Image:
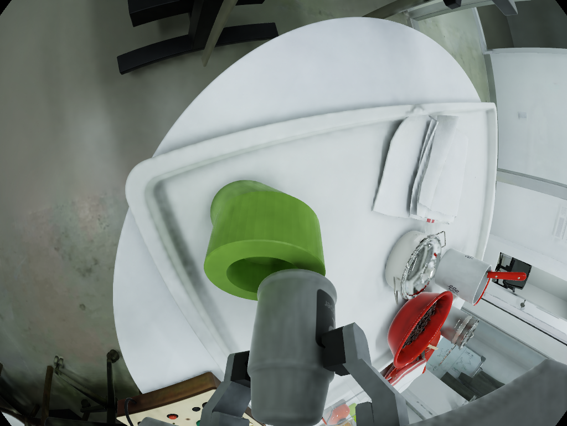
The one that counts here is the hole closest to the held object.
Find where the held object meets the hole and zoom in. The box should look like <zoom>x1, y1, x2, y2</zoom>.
<zoom>230, 176, 480, 426</zoom>
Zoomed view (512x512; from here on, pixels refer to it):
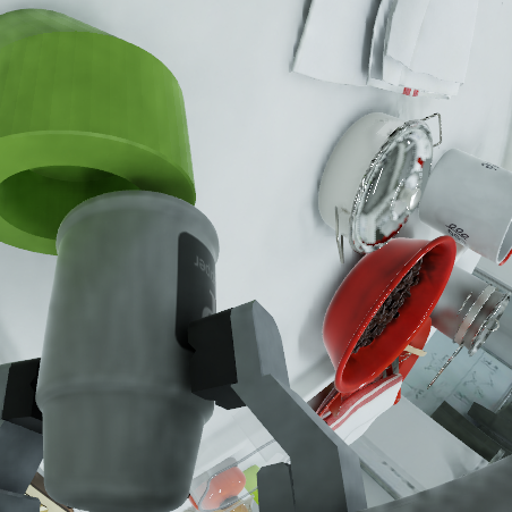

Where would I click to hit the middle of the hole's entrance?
[70, 208]

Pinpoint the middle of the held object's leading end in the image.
[137, 247]

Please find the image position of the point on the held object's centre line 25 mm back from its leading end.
[131, 321]

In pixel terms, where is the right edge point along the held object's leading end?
[217, 251]

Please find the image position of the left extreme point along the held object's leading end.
[57, 240]

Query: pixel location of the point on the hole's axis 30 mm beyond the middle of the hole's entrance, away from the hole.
[65, 304]

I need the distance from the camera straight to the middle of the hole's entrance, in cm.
14.7 cm

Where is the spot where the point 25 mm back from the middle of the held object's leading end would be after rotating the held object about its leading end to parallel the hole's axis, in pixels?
[140, 331]

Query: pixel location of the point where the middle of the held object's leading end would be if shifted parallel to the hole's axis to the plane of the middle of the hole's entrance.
[136, 207]

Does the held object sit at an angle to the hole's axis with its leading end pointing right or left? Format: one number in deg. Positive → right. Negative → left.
6

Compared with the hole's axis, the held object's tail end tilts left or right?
left

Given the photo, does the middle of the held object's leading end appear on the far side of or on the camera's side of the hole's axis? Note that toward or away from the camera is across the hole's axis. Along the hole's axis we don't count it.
camera's side

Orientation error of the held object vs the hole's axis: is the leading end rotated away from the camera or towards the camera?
away

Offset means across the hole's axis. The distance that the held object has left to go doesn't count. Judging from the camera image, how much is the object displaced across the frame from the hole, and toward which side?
19.6 mm toward the right

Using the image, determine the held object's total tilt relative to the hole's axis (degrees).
17

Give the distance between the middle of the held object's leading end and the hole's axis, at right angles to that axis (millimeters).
19.7
